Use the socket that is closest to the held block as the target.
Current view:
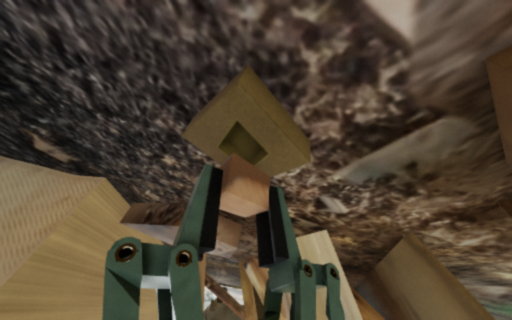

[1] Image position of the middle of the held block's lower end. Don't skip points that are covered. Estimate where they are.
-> [242, 173]

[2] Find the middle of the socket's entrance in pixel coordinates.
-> [243, 149]

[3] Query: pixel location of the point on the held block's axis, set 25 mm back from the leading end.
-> [237, 205]

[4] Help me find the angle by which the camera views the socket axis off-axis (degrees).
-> 47 degrees

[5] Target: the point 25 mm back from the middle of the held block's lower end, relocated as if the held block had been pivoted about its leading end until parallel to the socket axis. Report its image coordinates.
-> [234, 202]

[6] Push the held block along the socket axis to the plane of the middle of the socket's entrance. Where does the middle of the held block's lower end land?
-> [249, 147]

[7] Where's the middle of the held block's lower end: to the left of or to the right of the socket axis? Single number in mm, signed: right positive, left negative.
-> 5.3

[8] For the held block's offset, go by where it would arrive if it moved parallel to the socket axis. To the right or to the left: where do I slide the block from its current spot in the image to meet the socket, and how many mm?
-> To the left, 5.3 mm

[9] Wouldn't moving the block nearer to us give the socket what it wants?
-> No

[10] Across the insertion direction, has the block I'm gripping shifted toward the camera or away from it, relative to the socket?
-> It has shifted toward the camera.

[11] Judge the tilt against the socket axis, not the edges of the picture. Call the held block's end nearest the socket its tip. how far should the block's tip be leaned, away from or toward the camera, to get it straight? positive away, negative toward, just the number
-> +8°

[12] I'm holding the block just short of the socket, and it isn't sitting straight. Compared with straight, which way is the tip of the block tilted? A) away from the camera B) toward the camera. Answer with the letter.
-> B

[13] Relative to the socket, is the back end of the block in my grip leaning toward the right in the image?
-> Yes

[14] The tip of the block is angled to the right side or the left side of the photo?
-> It is angled to the left side.
